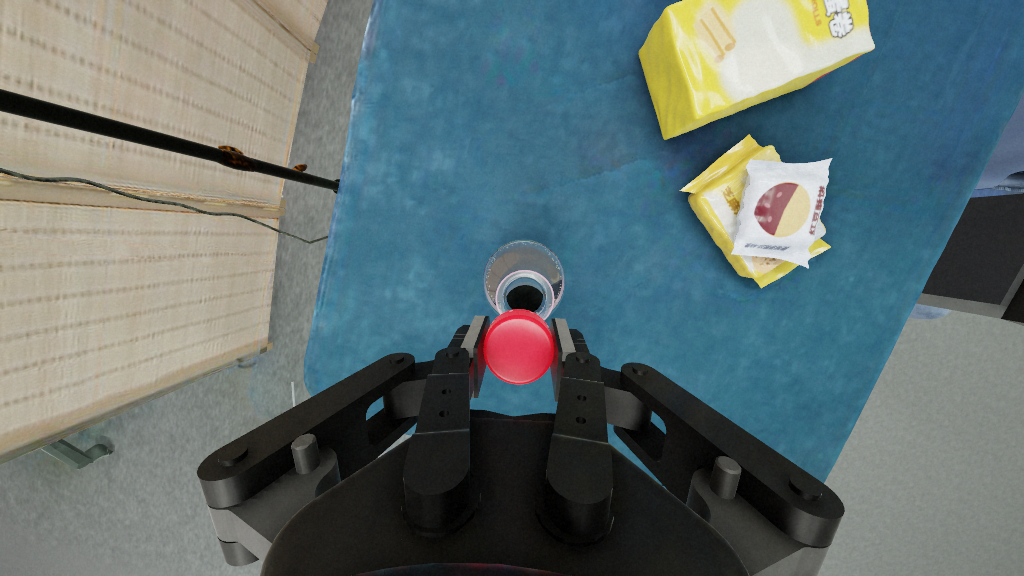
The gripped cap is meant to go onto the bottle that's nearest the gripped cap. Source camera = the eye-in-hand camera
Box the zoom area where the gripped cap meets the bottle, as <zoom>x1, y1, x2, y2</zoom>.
<zoom>460, 230, 640, 410</zoom>
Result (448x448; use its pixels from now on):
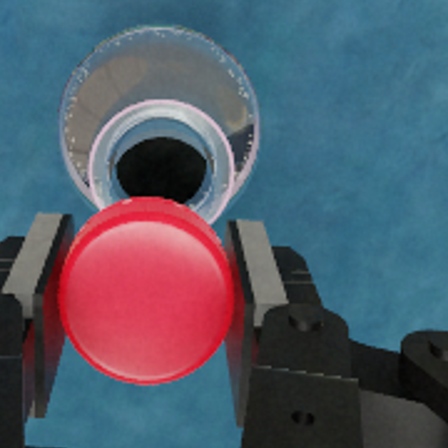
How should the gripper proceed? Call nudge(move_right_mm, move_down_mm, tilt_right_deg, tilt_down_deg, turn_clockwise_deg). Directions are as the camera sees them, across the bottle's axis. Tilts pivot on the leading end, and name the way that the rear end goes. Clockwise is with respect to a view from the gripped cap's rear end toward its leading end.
nudge(3.0, -13.0, 0, 6, 0)
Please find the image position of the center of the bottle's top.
(162,188)
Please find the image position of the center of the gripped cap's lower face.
(146,277)
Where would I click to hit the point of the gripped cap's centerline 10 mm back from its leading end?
(146,291)
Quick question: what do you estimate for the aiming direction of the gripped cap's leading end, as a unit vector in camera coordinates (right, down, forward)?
[0.03, -0.06, 1.00]
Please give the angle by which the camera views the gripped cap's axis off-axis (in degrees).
13
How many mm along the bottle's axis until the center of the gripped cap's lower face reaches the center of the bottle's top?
Can't tell exactly when looking along the axis: roughly 11 to 28 mm. A look from the side would settle it.
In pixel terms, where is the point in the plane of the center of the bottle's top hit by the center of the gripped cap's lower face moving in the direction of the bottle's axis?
(147,249)
